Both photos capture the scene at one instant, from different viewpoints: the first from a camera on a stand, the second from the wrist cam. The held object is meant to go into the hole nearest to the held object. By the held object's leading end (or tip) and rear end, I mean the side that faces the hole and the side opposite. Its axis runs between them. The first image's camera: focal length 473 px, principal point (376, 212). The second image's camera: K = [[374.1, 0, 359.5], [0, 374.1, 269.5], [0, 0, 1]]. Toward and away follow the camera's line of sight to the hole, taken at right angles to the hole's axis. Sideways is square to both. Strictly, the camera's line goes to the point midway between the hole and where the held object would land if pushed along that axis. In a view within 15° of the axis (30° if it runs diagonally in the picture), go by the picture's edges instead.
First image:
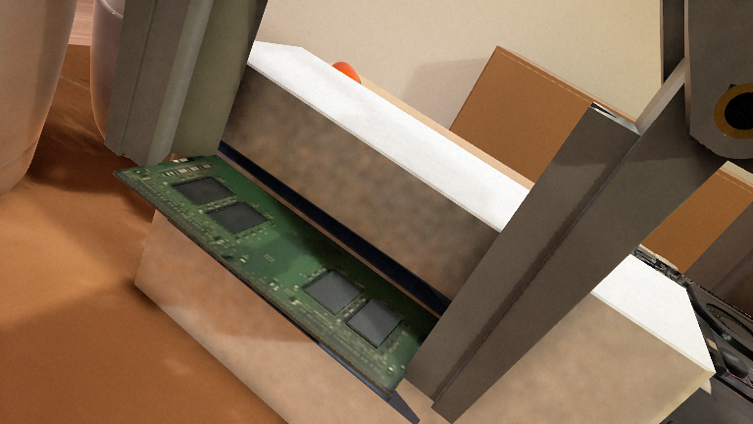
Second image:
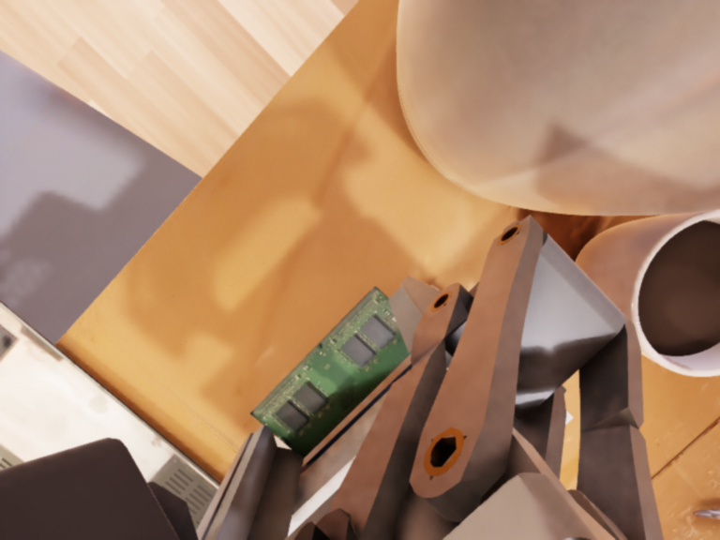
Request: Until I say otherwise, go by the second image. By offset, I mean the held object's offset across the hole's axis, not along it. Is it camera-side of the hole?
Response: No.

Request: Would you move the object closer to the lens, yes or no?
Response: Yes

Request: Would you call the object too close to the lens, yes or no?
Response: No
